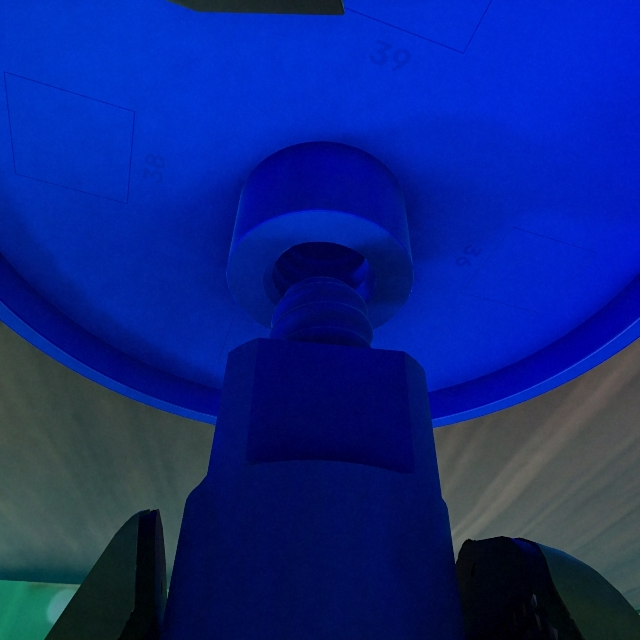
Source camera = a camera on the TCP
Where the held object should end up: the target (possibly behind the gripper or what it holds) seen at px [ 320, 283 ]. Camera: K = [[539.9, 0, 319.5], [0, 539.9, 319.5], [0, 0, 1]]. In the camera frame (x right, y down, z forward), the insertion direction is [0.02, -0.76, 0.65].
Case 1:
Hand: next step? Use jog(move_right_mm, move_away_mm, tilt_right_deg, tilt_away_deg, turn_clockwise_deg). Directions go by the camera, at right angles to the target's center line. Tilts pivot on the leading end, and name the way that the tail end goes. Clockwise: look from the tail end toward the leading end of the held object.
jog(-0.4, 0.0, 0, 1, 0)
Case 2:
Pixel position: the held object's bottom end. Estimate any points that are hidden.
[321, 301]
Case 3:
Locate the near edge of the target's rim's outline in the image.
[321, 241]
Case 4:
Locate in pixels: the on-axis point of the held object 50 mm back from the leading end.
[315, 523]
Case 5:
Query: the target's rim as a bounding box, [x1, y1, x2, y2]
[265, 241, 376, 319]
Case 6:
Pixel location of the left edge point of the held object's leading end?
[282, 300]
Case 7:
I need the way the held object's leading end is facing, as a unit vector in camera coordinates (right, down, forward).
[0.02, -0.76, 0.65]
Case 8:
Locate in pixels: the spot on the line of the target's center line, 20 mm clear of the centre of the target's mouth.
[318, 352]
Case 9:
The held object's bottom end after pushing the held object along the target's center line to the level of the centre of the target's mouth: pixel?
[322, 283]
